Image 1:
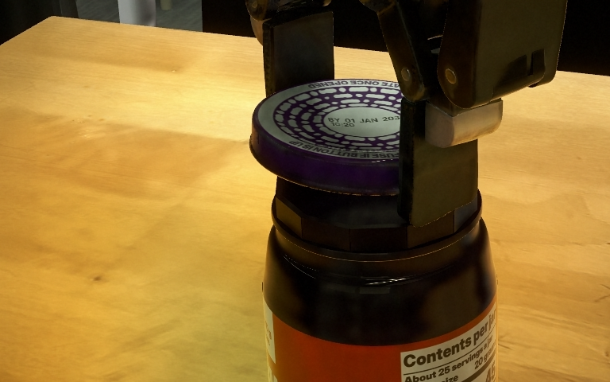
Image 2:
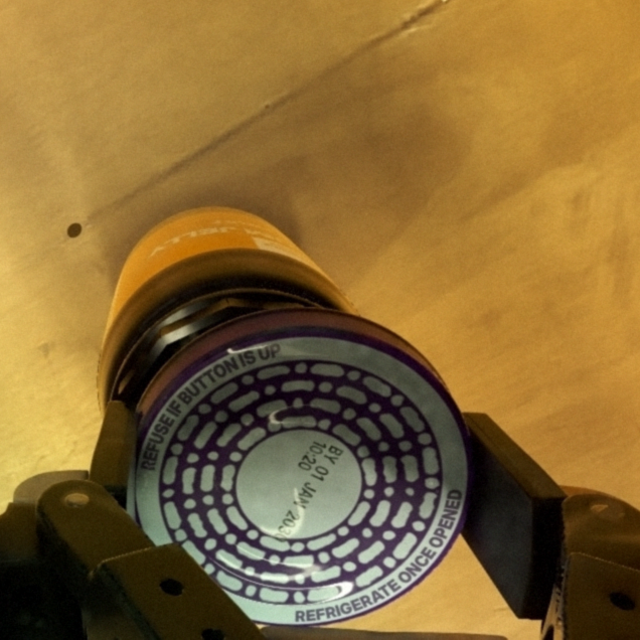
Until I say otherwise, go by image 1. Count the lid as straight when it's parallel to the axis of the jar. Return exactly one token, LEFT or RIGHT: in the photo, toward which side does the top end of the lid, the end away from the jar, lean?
RIGHT
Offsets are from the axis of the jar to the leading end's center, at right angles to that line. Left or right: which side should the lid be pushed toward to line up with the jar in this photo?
right
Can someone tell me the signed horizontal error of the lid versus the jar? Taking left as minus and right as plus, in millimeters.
-3 mm
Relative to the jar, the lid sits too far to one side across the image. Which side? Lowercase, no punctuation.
left
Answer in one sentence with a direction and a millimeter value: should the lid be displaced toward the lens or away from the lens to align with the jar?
It should be displaced 6 mm toward the lens.
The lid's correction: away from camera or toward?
Toward the camera.
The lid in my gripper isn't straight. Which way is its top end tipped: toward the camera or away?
Away from the camera.
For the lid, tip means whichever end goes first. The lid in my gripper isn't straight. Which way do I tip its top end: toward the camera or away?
Toward the camera.
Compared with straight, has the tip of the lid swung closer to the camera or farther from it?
closer
